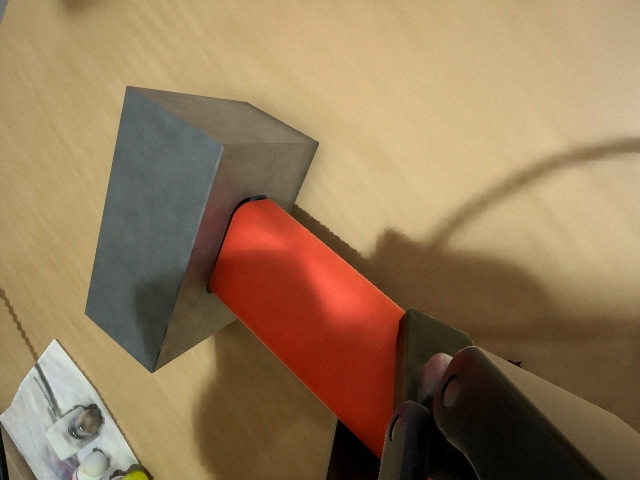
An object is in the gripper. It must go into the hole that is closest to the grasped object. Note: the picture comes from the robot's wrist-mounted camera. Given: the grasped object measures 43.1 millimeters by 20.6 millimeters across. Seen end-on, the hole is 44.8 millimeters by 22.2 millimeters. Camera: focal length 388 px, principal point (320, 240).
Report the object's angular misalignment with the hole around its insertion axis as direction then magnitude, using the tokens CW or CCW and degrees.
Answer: CCW 3
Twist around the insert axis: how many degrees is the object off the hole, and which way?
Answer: 3°, counterclockwise
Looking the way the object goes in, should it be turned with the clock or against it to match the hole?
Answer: With it
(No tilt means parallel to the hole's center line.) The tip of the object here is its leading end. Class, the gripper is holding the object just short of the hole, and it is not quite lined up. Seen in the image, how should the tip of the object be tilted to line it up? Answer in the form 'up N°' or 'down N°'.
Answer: down 7°
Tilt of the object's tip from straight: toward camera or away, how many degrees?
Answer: Away, 5°
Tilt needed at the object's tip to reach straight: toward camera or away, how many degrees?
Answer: Toward, 5°
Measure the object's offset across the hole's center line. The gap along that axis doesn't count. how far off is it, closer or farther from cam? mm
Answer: closer, 1.8 mm
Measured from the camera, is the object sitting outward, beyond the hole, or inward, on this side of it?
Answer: Inward
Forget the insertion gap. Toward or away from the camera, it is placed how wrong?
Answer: Too much toward the camera
